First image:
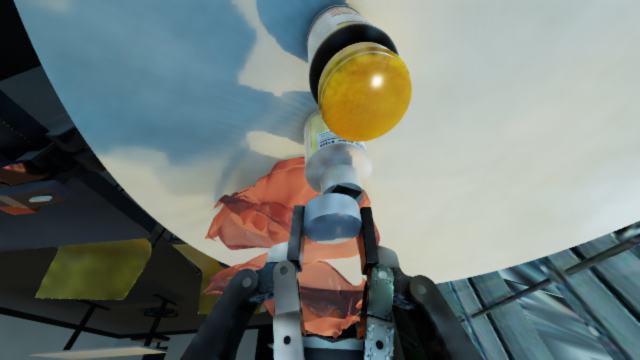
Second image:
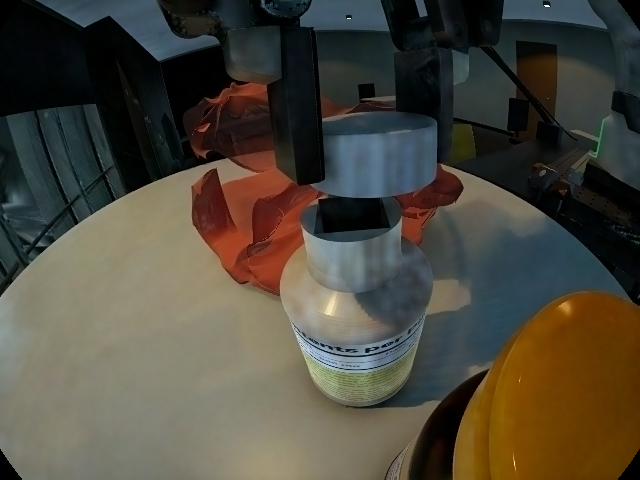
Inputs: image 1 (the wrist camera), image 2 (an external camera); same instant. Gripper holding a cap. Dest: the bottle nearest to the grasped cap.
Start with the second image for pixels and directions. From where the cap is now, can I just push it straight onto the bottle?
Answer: No. Shift the cap 7.3 mm left and 7.0 mm towards the camera. Then push it straight on.
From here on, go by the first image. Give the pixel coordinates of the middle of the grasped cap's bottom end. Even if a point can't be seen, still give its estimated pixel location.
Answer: (331, 211)
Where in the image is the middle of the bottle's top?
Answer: (342, 197)
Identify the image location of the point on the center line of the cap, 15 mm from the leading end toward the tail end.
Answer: (333, 229)
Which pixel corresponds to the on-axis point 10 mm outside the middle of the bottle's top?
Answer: (344, 207)
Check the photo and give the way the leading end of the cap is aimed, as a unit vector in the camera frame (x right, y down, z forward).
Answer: [-0.06, -0.72, 0.69]
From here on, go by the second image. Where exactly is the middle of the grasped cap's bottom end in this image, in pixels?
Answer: (371, 170)
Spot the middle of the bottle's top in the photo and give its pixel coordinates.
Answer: (350, 211)
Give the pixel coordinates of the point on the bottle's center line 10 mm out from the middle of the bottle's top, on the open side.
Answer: (347, 181)
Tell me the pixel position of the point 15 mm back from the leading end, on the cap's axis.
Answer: (367, 121)
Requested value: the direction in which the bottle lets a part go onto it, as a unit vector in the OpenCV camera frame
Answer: [0.14, 0.81, 0.58]
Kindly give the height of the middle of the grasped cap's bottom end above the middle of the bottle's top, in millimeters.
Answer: 10.3 mm
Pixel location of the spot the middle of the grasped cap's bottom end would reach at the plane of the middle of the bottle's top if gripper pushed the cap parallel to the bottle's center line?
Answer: (373, 199)
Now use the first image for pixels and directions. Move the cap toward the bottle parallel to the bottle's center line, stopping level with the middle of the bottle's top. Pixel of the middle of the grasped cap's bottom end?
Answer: (329, 199)
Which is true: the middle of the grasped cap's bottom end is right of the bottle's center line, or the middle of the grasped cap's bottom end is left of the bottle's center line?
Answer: Left
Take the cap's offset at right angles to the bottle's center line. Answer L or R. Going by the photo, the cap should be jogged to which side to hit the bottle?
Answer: R
